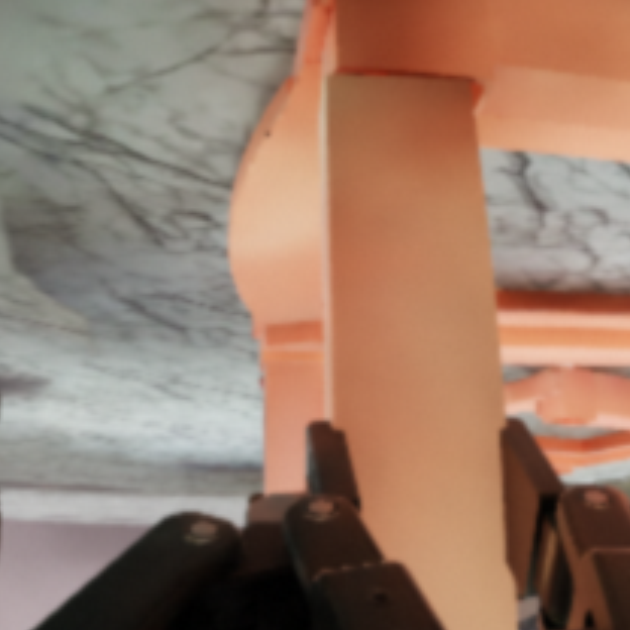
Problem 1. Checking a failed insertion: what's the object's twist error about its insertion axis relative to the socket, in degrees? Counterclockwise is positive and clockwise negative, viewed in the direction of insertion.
4°
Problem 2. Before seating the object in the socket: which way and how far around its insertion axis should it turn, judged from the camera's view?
clockwise 4°
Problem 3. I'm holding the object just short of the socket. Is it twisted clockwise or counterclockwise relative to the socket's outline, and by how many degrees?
Counterclockwise, 4 degrees.
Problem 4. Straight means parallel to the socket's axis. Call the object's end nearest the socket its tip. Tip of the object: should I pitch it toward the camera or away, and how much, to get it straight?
Toward, 2°
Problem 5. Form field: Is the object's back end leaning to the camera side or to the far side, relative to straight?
The back end leans 2° to the camera side.
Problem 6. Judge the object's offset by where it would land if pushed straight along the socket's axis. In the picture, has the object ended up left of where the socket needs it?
Yes
